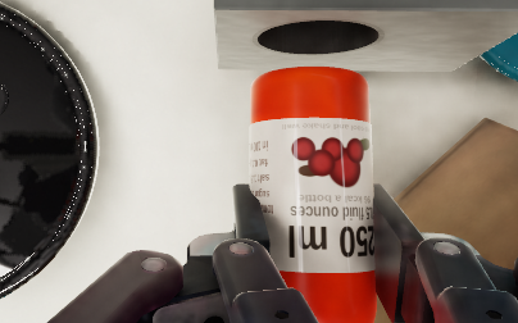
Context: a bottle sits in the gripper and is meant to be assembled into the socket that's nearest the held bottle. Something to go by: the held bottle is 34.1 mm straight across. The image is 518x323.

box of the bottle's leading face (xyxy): [253, 63, 365, 87]
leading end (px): (308,76)
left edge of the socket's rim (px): (257,41)
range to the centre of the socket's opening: 17.2 cm
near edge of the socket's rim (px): (317,20)

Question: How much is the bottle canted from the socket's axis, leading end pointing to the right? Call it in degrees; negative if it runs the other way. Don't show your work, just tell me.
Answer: 0
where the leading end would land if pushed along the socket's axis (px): (307,39)
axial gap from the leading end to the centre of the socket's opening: 11 mm
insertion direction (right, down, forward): [0.02, -0.98, 0.18]
